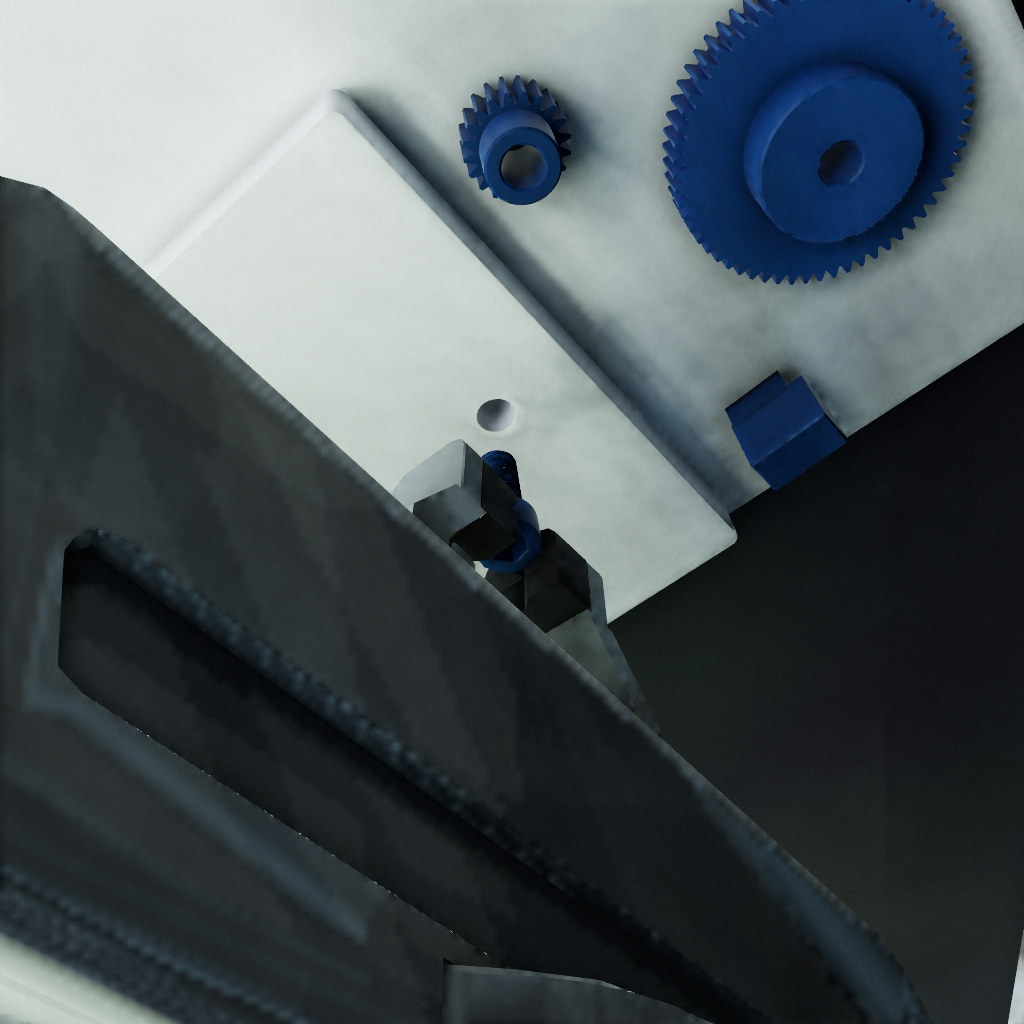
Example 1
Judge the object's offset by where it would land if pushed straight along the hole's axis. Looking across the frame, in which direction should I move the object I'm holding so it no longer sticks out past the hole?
To the right.

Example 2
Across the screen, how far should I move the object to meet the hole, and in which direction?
1.8 mm to the right

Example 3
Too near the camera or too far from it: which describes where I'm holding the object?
Too near the camera.

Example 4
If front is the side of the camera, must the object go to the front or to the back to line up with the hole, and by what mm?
To the back, 8.5 mm.

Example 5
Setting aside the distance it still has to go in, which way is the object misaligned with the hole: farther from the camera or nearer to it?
Nearer

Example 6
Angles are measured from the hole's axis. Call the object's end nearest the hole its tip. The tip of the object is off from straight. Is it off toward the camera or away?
away
